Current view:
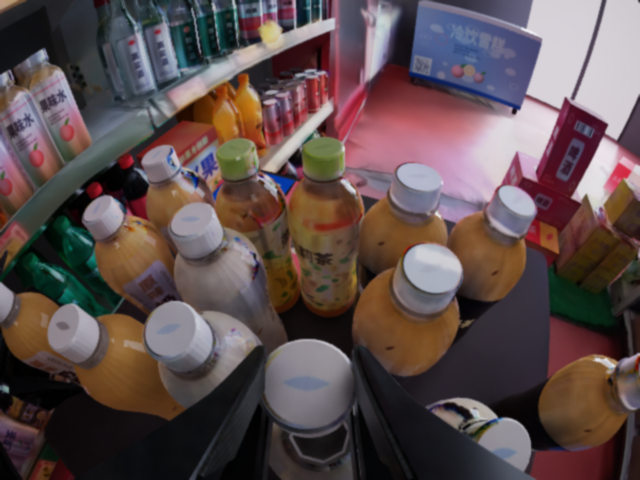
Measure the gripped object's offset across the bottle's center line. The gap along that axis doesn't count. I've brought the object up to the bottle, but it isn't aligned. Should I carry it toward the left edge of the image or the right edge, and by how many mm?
The right edge, 3.7 mm
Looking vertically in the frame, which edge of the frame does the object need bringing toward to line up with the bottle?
The bottom edge
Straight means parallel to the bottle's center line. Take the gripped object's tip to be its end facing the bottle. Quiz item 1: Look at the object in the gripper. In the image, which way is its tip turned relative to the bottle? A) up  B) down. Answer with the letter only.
B
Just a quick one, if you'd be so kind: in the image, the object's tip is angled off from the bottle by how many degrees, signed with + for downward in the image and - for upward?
+3°
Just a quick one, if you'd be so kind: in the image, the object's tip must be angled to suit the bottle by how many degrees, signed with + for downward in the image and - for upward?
-3°
